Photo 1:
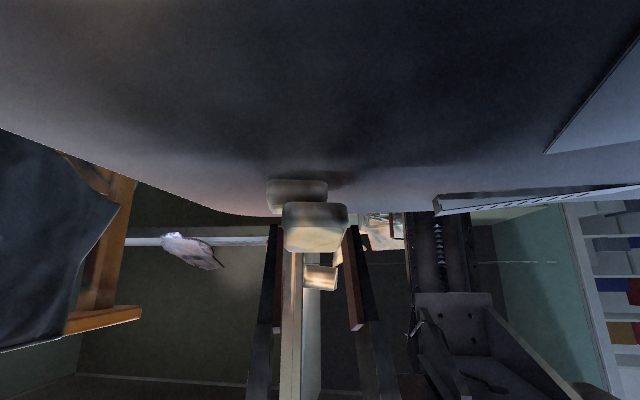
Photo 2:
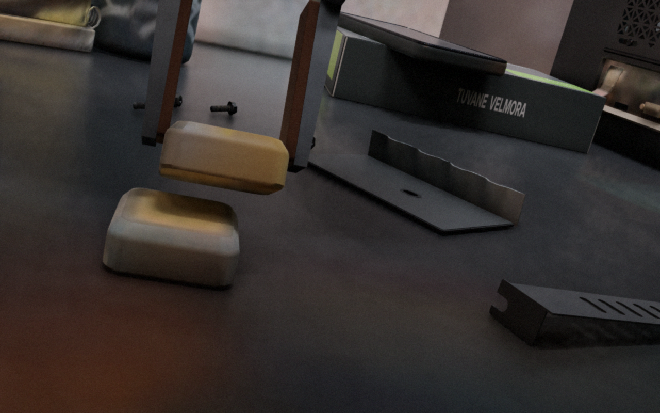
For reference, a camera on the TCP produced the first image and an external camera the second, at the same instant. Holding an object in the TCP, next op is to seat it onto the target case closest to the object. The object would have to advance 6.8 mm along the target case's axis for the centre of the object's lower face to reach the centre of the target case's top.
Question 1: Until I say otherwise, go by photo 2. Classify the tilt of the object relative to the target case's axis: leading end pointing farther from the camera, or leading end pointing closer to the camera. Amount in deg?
closer, 22.0°
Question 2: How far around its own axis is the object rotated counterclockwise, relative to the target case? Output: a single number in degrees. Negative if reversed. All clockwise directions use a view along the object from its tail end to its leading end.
1.4
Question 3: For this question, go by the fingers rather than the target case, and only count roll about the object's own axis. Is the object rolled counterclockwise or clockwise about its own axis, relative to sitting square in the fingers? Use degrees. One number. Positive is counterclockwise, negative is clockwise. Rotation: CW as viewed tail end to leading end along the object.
0.4
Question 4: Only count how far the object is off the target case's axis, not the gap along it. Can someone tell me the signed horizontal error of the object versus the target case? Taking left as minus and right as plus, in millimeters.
+8.8 mm
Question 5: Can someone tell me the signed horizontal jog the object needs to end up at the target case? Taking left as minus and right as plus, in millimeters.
-8.8 mm
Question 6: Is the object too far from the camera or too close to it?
Too far from the camera, by 9.5 mm.
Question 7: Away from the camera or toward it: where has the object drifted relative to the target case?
Away from it
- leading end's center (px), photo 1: [313, 219]
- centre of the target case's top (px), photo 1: [296, 210]
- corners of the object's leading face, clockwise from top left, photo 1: [282, 200], [348, 201], [338, 234], [283, 233]
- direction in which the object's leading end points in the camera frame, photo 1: [-0.05, -0.80, 0.59]
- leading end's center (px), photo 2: [218, 182]
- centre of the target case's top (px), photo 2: [180, 210]
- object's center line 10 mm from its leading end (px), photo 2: [224, 147]
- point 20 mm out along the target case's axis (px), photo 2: [193, 139]
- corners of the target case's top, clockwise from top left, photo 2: [130, 183], [234, 202], [235, 240], [116, 219]
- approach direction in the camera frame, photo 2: [-0.23, 0.93, 0.28]
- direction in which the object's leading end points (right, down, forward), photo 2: [-0.16, 0.98, -0.08]
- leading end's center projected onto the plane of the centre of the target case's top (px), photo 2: [213, 205]
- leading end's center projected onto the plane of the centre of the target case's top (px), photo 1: [313, 207]
